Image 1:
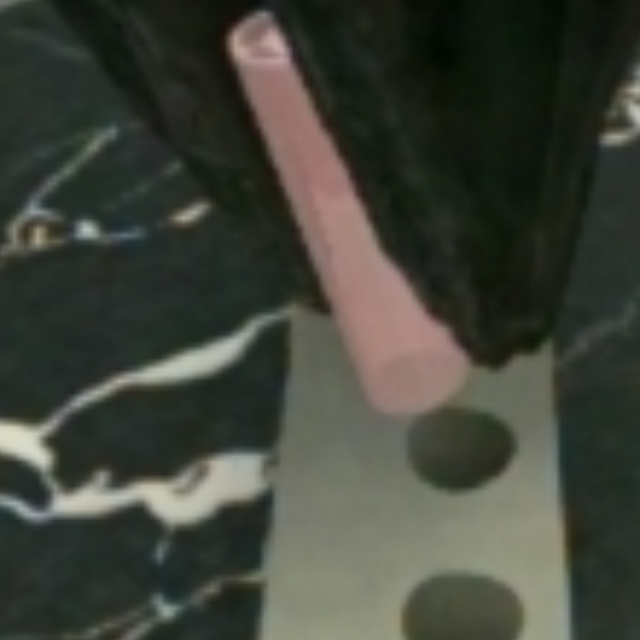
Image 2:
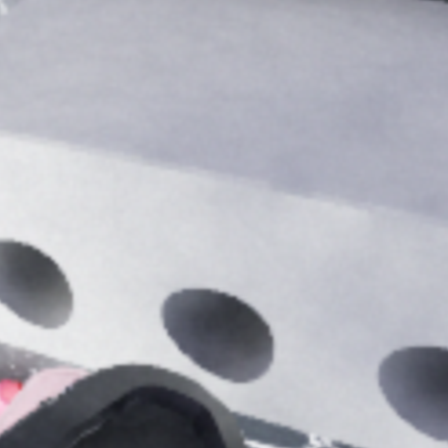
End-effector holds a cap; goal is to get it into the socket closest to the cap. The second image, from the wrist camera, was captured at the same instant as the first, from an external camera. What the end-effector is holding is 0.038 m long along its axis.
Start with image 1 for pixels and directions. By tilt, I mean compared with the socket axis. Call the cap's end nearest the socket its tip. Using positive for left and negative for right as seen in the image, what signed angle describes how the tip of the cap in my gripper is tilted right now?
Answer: -11°

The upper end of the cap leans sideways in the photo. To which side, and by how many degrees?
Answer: Left, 11°

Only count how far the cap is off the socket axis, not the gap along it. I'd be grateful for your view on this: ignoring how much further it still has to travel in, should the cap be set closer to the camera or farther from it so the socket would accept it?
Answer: farther

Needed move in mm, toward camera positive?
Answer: -6.1 mm

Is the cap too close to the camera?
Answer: Yes.

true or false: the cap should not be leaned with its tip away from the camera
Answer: false

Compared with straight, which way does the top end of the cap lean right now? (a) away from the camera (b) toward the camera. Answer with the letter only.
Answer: a

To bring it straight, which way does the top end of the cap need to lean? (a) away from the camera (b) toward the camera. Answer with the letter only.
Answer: b

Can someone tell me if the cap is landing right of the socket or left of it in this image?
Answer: It's landing left of it.
